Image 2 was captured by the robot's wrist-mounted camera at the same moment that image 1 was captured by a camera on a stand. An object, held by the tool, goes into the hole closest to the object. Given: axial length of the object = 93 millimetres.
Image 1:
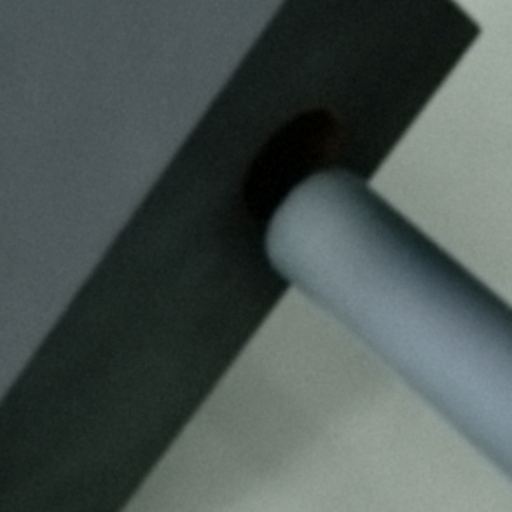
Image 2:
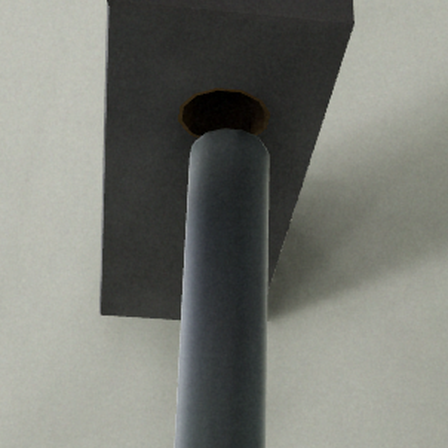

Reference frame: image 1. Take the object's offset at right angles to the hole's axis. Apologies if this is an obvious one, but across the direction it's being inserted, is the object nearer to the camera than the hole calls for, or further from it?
further

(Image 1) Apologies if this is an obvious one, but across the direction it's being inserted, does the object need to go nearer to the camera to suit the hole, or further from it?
nearer

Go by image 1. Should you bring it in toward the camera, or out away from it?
In toward the camera

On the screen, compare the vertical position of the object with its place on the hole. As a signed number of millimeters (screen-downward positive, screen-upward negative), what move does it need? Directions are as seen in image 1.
-2.1 mm
